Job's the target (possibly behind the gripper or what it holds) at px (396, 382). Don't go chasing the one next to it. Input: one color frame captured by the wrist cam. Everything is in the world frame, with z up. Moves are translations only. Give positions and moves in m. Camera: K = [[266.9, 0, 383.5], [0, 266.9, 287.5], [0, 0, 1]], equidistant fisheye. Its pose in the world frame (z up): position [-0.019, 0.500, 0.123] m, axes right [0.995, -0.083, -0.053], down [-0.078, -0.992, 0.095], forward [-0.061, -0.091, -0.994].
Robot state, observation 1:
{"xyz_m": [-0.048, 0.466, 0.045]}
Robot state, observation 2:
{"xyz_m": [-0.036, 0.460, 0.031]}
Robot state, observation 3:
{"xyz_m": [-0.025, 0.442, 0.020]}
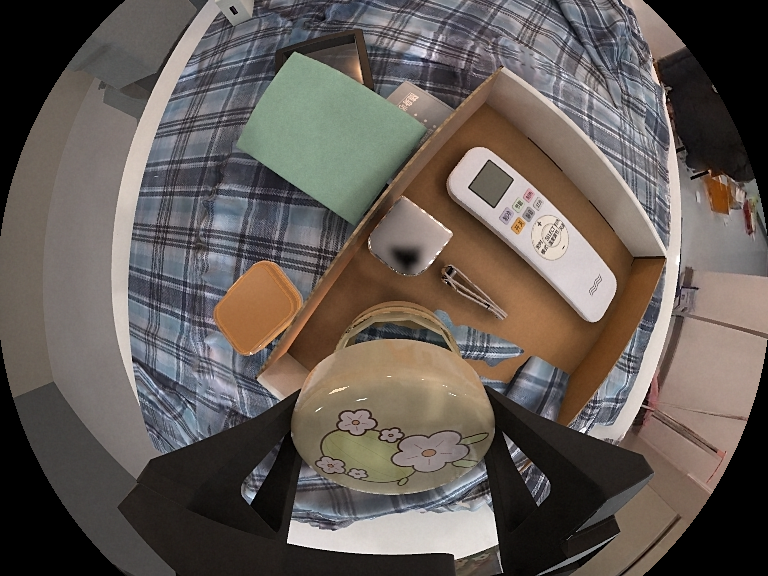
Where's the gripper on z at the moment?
0.020

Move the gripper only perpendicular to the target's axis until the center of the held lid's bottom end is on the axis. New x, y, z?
[-0.024, 0.443, 0.020]

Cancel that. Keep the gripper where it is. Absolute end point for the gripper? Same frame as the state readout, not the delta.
[-0.025, 0.442, 0.020]
